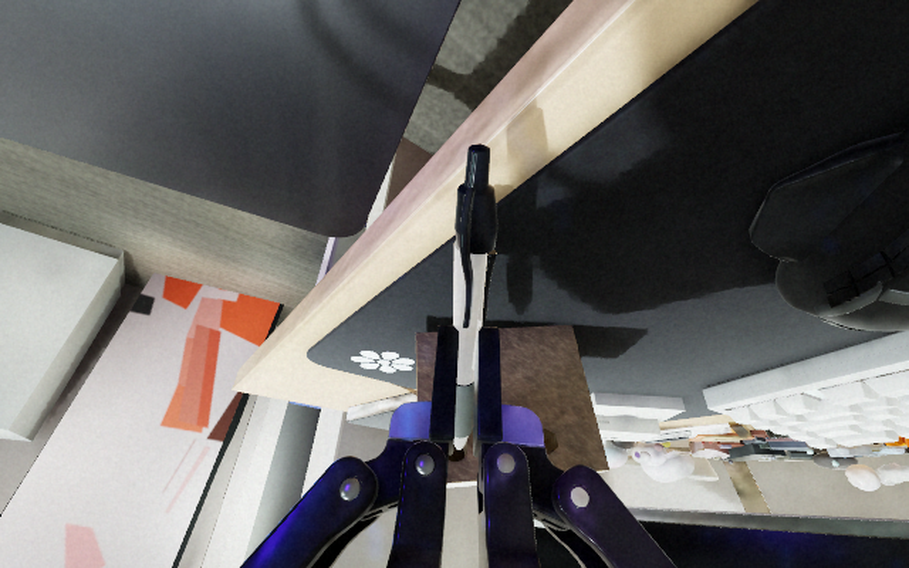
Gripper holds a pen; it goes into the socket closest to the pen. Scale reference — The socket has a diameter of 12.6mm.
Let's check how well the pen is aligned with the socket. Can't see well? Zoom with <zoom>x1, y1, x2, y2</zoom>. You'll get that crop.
<zoom>380, 360, 530, 510</zoom>
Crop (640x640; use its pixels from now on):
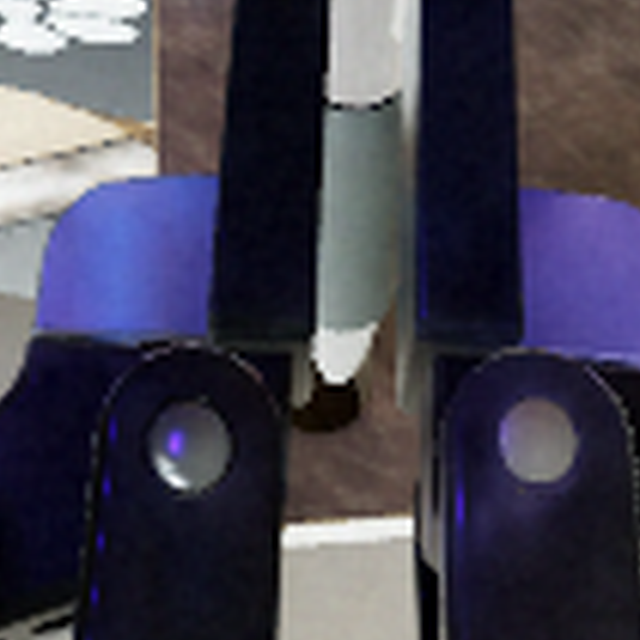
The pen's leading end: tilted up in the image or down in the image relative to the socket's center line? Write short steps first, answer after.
Leading end at [336, 367]
50 mm back along its center line: [356, 97]
If it were straight, that would be at [362, 287]
The difference has a component of 197.6 px up in the image
At about 11.48 px/mm, that's 197.6 / 11.48 = 17.2 mm
Its rear end leans asin(17.2 / 50) = 20° that way, so its leading end points down in the image
Answer: Down
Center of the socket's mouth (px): [320, 374]
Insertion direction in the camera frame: [-0.03, 0.52, 0.85]
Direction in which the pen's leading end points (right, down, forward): [-0.03, 0.78, 0.62]
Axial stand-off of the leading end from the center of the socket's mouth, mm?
Unclear from nearly end-on: probably 0 to 20 mm. A side view would help.
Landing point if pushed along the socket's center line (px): [334, 376]
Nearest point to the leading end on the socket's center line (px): [322, 365]
